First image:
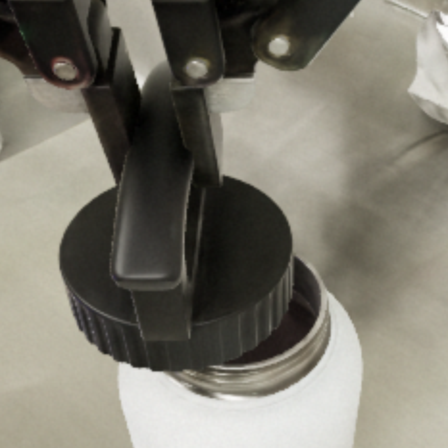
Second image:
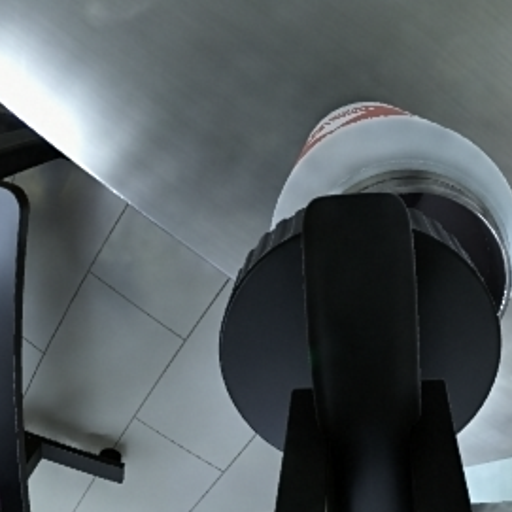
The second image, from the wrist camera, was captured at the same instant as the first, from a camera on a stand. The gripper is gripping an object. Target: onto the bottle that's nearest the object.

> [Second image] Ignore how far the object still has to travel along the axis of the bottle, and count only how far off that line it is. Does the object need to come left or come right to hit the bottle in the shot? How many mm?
Right, 17.0 mm
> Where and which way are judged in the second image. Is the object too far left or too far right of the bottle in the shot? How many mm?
Left, 17.0 mm
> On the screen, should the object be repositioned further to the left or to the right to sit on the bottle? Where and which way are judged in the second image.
It should be repositioned further to the right.
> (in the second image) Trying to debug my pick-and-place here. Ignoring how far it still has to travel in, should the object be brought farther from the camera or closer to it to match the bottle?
Closer
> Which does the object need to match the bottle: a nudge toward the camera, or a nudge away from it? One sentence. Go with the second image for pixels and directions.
It needs a nudge toward the camera.
